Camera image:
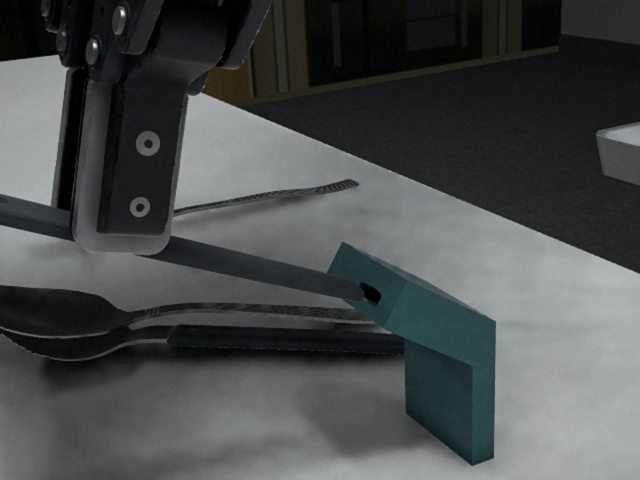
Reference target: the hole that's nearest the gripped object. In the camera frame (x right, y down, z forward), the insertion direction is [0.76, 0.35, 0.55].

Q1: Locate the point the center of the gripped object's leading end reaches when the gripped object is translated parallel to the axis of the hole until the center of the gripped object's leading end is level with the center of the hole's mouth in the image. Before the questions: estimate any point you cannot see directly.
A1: [371, 296]
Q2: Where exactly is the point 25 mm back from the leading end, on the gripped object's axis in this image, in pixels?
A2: [282, 273]
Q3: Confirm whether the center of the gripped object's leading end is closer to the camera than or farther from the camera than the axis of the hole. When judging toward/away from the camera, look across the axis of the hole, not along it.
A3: Closer
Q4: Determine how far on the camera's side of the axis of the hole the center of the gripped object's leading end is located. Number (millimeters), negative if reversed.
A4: 2
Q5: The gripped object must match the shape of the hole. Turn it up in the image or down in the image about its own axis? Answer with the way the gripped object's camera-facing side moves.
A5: Up
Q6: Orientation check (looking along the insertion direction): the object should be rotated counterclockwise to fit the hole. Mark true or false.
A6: True
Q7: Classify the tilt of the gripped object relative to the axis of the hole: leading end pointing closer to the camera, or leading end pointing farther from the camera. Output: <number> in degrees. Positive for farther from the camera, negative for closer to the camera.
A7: -1
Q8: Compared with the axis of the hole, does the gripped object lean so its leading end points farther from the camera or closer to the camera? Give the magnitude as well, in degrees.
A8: 1° closer
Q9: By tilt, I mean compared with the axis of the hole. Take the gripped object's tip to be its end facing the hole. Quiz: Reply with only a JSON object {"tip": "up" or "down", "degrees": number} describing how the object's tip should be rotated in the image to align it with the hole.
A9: {"tip": "down", "degrees": 9}
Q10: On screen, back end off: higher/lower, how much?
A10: Lower, 9°
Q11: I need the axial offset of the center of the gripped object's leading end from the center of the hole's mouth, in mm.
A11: 5
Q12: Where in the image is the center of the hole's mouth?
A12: [368, 293]
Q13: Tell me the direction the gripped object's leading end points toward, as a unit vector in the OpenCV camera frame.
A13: [0.82, 0.21, 0.54]
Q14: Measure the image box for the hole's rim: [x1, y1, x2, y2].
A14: [356, 282, 381, 306]
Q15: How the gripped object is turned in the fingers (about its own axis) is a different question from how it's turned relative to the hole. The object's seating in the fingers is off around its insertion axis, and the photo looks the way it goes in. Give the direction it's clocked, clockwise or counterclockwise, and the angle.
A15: clockwise, 7°
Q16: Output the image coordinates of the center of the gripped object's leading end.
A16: [357, 290]
